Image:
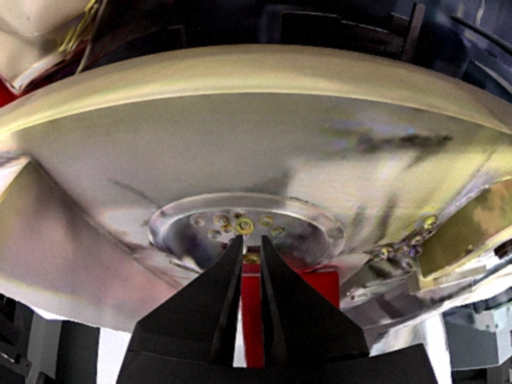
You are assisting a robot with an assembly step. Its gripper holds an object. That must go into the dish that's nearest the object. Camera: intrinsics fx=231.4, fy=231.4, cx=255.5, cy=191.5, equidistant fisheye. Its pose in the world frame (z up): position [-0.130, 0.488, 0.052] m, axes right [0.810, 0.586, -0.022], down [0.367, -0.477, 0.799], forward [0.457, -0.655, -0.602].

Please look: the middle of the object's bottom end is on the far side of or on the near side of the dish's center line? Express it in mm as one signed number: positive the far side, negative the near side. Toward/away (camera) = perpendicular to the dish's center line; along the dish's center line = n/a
-5
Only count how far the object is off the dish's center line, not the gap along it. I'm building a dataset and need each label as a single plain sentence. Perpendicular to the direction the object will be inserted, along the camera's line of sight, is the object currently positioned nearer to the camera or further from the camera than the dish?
It is positioned nearer to the camera.
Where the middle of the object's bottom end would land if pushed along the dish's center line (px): (252, 251)
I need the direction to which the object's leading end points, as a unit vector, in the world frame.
[-0.01, 0.01, -1.00]
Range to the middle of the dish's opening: 13.3 cm
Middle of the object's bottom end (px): (251, 255)
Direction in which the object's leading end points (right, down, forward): [0.02, -0.81, 0.59]
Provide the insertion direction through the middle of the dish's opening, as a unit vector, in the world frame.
[0.00, 0.00, -1.00]
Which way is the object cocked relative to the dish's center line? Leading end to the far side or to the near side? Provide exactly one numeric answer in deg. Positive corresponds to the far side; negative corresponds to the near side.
-1
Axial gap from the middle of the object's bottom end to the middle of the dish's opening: 3 mm
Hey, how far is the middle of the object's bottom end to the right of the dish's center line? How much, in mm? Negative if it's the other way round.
4
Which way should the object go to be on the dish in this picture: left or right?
left
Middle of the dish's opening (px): (245, 254)
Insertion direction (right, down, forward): [0.02, -0.80, 0.60]
